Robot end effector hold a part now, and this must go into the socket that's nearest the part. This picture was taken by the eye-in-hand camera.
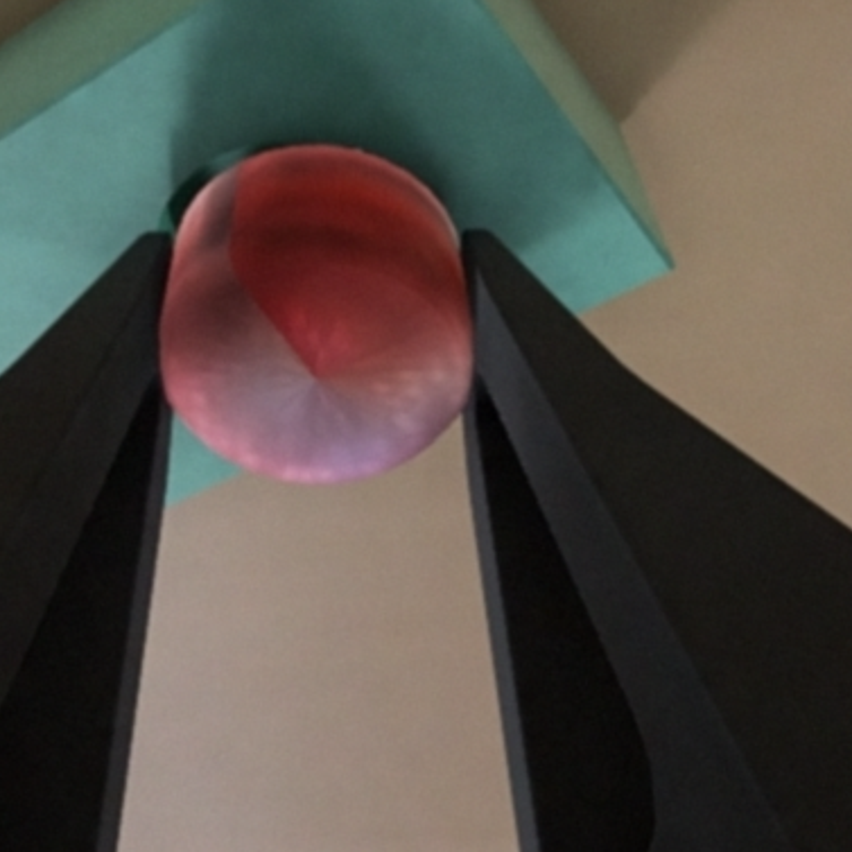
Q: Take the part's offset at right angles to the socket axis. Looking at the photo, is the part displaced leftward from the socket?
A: No

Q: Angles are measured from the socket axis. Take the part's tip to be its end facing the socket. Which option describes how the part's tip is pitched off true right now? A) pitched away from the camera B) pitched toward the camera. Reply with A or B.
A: A

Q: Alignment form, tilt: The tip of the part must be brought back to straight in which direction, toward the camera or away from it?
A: The tip must be brought back 4° toward the camera.
